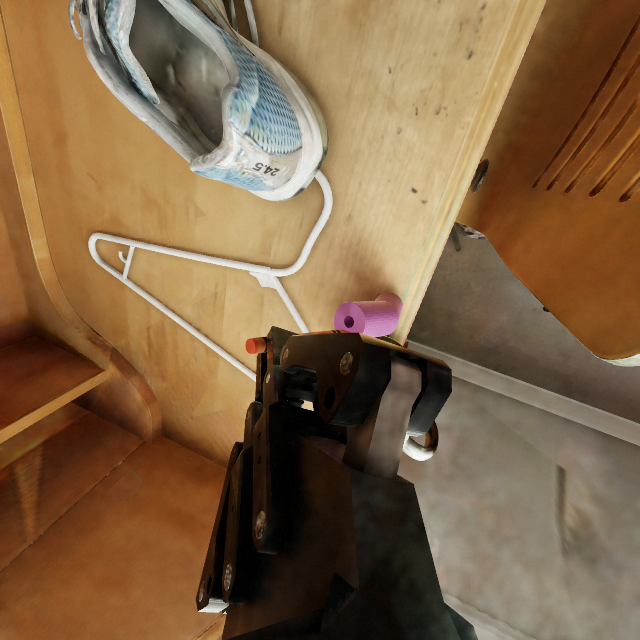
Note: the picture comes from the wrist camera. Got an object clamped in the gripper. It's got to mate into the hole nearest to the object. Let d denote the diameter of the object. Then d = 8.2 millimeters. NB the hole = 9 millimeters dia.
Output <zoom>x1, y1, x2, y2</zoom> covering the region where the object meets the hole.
<zoom>290, 270, 390, 370</zoom>
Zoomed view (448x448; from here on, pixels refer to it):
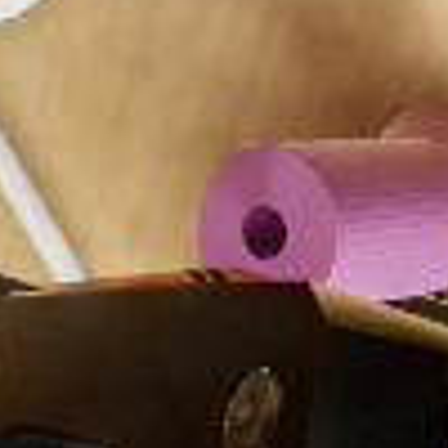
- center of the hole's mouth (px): x=264, y=232
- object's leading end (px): x=270, y=287
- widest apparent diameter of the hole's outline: 55 px
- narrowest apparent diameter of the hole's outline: 44 px
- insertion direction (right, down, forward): [0.67, -0.06, 0.74]
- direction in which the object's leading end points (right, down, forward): [0.64, -0.03, 0.77]
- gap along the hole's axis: 3.6 mm
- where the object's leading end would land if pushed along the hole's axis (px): x=284, y=285
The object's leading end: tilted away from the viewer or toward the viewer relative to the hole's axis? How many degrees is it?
Can't tell exactly from this view: probably between 20 deg toward and 15 deg away. I'd look again from closer, or from another side.
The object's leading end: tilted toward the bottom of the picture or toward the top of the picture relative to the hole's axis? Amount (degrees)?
Can't tell exactly from this view: probably between 29 deg up and 6 deg down. I'd look again from closer, or from another side.
